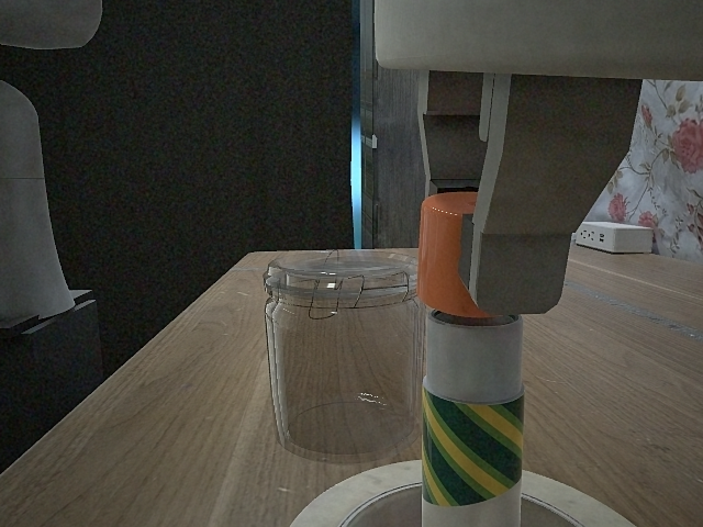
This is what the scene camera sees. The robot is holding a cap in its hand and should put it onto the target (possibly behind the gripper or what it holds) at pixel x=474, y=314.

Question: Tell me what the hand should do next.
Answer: Swing the cap's top 4° left and 11° away from the camera, pivoting on its leading end. Move the cap 1.7 mm right. Then push it straight on.
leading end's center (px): (467, 294)
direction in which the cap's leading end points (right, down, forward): [-0.01, 0.93, 0.35]
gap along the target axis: 5.2 mm
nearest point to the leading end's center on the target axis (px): (474, 294)
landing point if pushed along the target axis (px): (467, 314)
